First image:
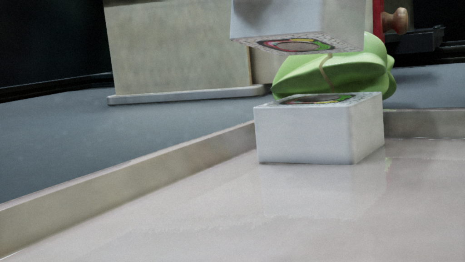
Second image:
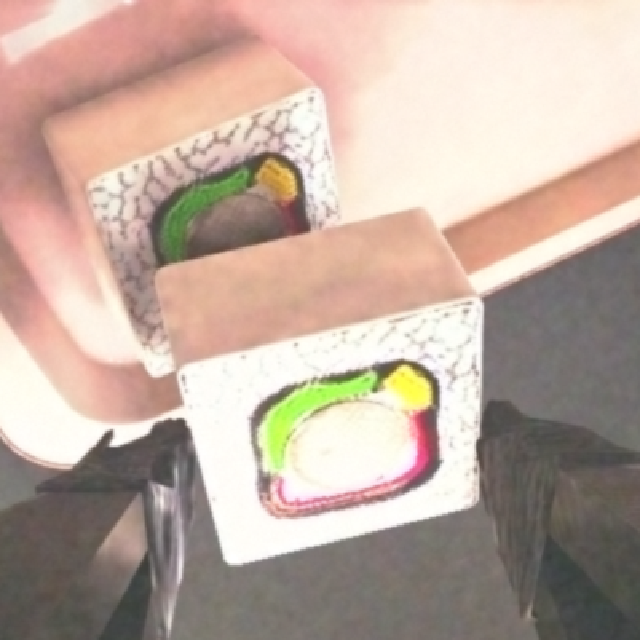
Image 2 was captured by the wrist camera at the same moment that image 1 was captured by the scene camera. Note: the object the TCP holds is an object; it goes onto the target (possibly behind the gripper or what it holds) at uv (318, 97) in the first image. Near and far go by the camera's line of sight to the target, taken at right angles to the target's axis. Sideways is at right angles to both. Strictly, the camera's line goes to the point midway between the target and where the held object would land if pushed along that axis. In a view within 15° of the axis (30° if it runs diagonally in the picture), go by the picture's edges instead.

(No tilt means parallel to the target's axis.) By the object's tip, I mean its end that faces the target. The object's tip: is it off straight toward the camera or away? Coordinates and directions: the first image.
Toward, by 12°.
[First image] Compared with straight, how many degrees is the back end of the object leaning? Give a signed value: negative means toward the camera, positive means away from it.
+12°
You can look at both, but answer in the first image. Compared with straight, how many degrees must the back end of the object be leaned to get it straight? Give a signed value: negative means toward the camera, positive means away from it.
-12°
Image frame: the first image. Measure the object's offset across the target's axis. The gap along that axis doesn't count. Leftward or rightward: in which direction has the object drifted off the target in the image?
Leftward
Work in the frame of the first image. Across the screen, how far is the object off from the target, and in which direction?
6.4 mm to the left
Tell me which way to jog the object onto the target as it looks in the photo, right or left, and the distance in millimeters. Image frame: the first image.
Right, 6.4 millimeters
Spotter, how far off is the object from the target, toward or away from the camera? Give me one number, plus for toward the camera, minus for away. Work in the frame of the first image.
-1.6 mm
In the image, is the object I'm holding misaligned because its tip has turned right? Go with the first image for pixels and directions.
No
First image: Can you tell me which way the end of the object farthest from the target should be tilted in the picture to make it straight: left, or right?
Left
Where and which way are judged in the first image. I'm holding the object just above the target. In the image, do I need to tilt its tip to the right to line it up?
Yes
